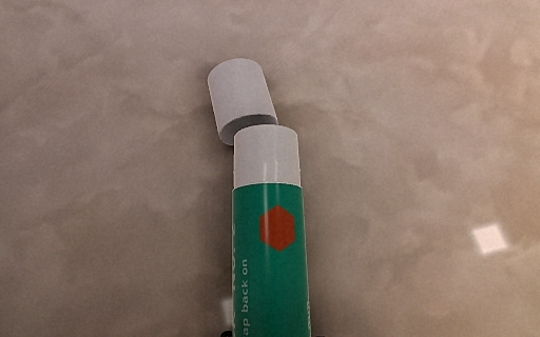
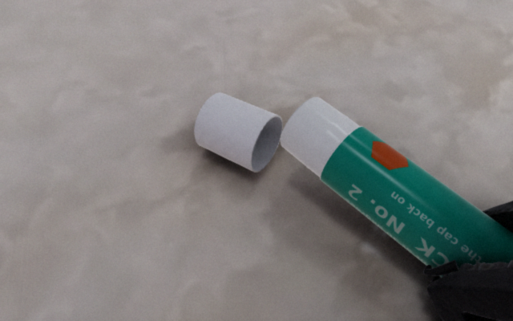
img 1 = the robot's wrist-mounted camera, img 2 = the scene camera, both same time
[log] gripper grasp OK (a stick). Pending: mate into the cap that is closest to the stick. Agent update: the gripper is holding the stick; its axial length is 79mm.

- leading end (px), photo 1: [265, 136]
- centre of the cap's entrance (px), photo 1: [249, 130]
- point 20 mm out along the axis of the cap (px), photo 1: [263, 187]
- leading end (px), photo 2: [300, 122]
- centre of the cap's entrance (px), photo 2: [267, 144]
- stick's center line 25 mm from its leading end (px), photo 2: [369, 174]
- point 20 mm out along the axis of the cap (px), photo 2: [324, 169]
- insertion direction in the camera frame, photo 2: [-0.84, -0.39, 0.37]
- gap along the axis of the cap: 0.96 cm
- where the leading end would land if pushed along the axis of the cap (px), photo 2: [272, 110]
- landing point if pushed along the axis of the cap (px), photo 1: [258, 108]
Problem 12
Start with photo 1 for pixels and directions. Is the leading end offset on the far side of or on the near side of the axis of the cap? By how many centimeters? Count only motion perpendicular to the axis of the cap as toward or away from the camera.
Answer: 1.12 cm to the near side
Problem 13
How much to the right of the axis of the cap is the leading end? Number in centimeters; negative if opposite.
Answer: 0.44
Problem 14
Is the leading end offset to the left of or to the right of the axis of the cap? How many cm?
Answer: 0.44 cm right
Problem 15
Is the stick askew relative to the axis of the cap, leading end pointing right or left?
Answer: right
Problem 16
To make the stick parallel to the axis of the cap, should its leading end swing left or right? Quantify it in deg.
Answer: 13° left
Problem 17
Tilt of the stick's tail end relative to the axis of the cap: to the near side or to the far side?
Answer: far side
